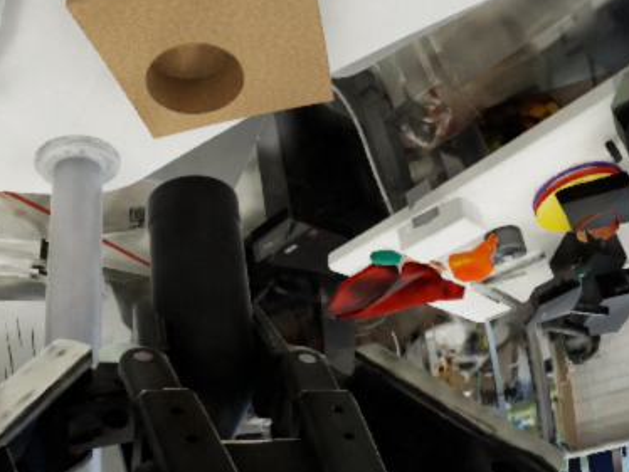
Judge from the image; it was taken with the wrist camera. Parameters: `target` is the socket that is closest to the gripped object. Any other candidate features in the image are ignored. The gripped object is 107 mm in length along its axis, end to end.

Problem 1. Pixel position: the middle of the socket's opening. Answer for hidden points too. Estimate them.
x=195, y=80

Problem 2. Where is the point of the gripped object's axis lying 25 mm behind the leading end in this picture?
x=197, y=263

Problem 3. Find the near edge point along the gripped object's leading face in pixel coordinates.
x=188, y=172

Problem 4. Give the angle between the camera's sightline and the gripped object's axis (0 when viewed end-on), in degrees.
57

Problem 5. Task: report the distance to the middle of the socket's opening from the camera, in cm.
18.8 cm

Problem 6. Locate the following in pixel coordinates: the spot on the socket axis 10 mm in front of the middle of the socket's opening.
x=198, y=100

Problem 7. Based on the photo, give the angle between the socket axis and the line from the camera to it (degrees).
44

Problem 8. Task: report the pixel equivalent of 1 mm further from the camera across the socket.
2.0

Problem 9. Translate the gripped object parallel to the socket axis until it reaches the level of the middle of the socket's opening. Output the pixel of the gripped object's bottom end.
x=184, y=125

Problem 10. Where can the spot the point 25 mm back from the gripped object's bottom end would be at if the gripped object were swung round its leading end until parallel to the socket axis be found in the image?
x=197, y=263

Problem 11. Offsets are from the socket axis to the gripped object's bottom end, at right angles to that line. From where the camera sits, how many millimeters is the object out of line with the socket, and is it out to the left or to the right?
6 mm, to the left

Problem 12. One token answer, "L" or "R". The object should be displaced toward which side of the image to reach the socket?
R

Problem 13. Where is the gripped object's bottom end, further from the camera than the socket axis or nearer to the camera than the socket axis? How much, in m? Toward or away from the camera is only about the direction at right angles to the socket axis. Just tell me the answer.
0.024 m further

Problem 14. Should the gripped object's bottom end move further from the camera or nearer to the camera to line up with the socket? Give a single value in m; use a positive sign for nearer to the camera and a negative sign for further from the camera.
0.024

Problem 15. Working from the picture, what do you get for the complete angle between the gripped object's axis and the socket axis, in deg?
0
